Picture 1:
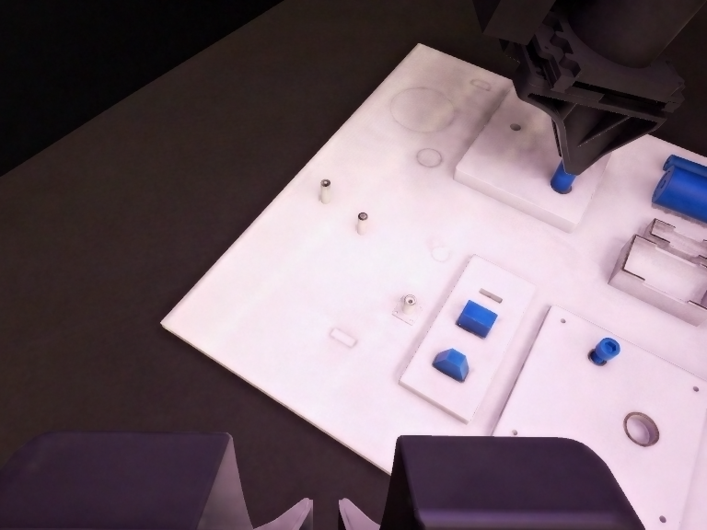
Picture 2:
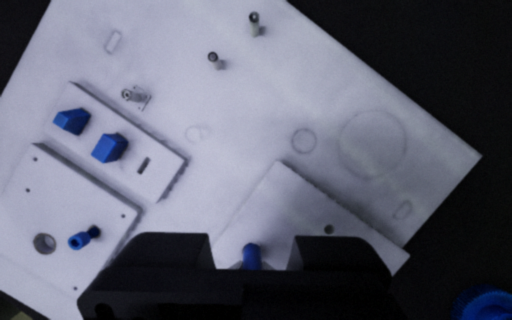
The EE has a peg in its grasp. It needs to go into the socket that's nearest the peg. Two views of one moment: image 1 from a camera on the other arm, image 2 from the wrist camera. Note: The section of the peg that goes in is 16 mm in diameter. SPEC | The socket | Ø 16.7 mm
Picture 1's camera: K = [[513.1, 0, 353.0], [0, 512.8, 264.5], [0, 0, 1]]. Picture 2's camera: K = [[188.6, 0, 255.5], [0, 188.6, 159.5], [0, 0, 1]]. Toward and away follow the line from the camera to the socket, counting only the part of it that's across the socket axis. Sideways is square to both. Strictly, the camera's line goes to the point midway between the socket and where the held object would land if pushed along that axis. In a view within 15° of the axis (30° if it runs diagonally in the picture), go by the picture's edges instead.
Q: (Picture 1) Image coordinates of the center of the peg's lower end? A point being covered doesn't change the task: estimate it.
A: (560,184)
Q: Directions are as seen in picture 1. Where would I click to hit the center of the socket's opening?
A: (561,185)
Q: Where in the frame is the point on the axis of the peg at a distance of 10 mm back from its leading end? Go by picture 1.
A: (564,175)
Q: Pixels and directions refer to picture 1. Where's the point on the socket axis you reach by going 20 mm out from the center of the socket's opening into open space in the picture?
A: (571,168)
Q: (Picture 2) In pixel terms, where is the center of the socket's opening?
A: (251,251)
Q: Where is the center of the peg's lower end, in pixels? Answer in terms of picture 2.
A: (252,251)
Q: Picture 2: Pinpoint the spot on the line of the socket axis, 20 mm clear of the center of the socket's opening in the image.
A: (251,266)
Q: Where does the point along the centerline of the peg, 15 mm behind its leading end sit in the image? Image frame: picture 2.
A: (252,262)
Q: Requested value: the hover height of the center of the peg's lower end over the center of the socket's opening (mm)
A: 1.8
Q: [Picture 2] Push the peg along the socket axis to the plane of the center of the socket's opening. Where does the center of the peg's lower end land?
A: (252,250)
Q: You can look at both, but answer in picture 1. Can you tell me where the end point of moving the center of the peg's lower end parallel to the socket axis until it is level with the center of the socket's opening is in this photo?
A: (559,185)
